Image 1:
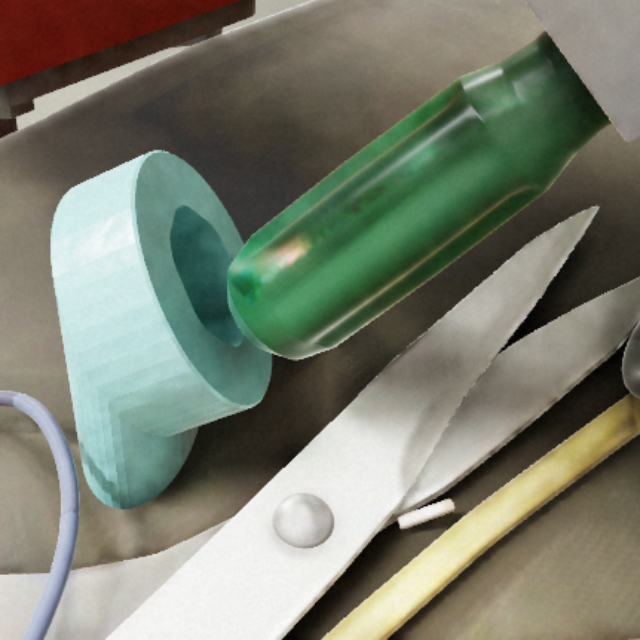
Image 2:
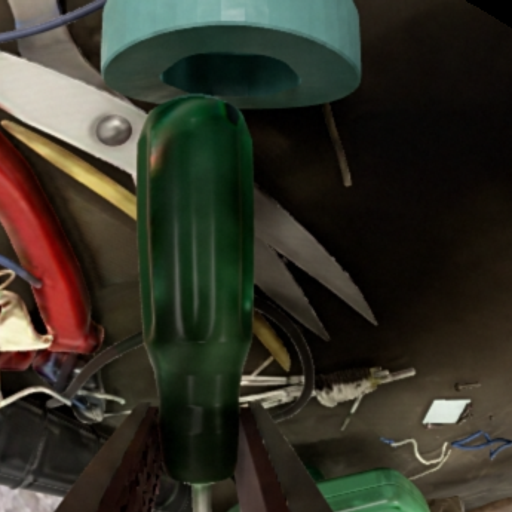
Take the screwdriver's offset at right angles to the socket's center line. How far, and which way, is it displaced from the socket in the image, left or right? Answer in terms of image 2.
8.4 mm left

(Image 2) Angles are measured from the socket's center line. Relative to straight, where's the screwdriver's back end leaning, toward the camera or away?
It's leaning toward the camera.

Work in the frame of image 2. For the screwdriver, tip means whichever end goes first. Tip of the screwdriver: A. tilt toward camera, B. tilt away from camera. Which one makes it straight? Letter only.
A

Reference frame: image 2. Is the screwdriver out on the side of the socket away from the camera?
Yes

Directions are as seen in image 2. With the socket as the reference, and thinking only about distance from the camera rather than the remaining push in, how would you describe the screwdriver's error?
Further from the camera than the target

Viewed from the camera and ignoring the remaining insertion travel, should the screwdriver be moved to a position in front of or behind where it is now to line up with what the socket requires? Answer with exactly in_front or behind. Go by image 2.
in_front
